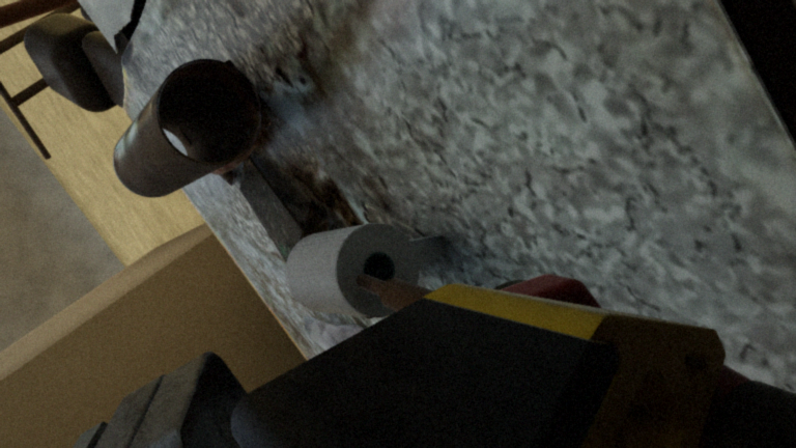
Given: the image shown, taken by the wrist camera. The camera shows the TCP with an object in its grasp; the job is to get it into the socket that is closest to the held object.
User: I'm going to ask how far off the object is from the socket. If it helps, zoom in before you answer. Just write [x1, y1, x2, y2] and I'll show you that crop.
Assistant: [270, 200, 400, 330]
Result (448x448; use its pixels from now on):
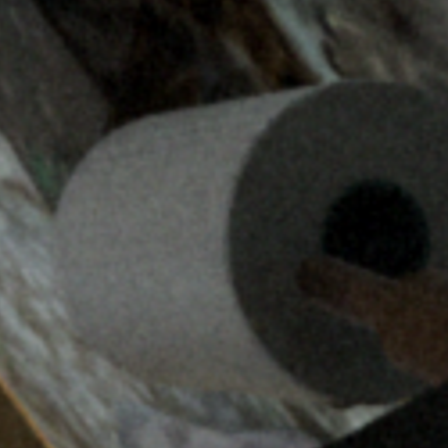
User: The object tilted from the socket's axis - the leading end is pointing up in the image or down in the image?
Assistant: Up
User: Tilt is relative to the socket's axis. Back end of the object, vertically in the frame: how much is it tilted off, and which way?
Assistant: 9°, down
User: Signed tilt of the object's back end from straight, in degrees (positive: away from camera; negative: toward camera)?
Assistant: -3°
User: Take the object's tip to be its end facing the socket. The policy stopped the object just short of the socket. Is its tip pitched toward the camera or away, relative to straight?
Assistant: Its tip is pitched away from the camera.
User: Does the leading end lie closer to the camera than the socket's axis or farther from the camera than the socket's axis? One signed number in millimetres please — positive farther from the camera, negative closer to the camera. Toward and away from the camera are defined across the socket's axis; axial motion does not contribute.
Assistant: -9.8
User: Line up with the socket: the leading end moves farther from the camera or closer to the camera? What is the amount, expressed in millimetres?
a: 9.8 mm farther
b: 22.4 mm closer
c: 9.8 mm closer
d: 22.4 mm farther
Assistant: a
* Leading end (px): (294, 269)
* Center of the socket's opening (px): (376, 240)
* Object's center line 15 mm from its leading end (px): (351, 292)
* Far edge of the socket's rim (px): (425, 239)
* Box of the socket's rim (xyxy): [326, 186, 424, 295]
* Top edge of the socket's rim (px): (374, 185)
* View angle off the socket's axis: 27°
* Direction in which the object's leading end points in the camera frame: [-0.43, -0.07, 0.90]
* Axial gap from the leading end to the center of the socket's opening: 0.7 mm
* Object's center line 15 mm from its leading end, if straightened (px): (360, 268)
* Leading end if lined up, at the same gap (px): (379, 240)
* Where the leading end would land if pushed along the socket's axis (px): (291, 269)
